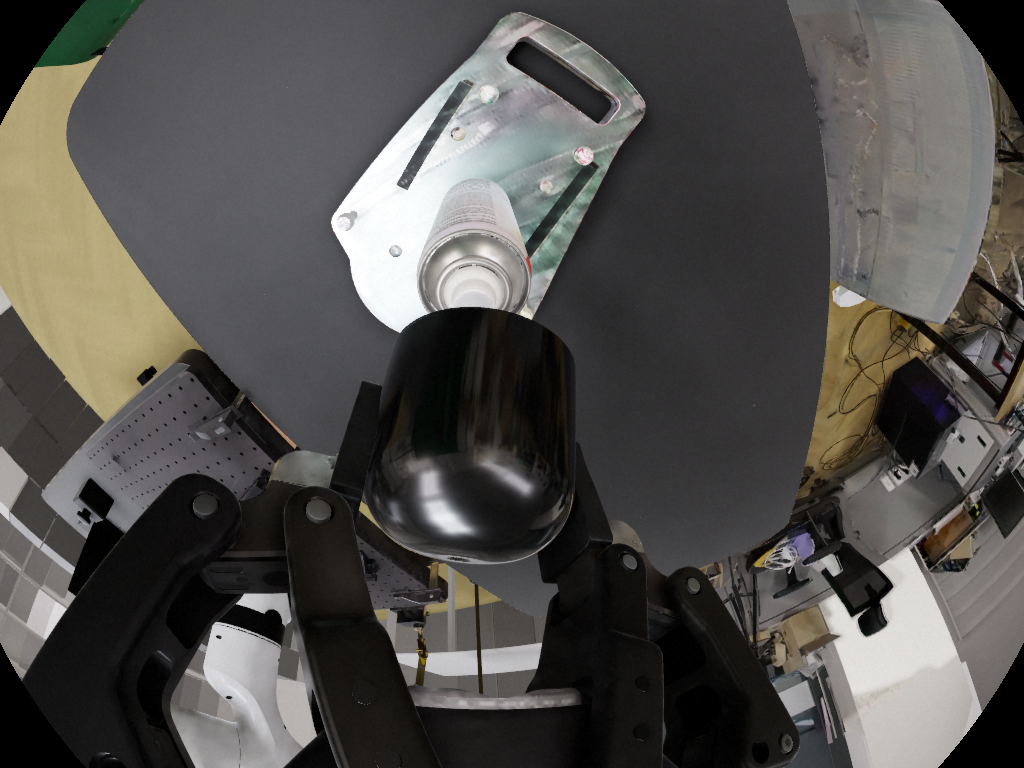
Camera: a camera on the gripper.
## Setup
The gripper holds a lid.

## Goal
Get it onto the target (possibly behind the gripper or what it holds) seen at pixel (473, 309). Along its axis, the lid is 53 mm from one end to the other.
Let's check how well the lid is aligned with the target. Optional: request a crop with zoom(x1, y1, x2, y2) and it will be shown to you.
zoom(310, 180, 750, 620)
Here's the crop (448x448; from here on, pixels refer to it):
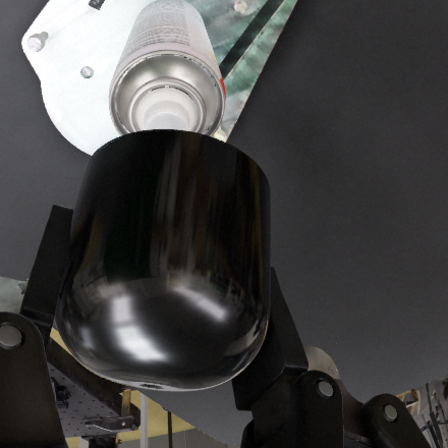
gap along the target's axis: 45 mm
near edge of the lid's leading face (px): (171, 128)

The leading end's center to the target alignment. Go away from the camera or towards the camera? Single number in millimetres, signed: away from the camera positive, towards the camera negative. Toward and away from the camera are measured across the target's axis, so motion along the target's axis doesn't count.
4

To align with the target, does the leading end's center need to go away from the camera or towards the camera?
away
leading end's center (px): (176, 194)
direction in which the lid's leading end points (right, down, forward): [0.07, -0.83, 0.55]
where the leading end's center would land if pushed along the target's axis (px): (174, 123)
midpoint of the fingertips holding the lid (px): (156, 258)
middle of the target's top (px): (166, 132)

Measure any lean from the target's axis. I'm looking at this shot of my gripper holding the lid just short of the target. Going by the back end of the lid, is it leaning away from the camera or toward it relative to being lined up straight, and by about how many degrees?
Away from the camera, 18.7°

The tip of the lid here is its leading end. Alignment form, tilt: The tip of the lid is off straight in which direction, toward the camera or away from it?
The tip is off straight by 18.7° toward the camera.
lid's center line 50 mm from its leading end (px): (153, 374)

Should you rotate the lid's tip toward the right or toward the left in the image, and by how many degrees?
Toward the left, 7.6°

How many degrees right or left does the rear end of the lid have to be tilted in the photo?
7.6° right.
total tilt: 20.1 deg
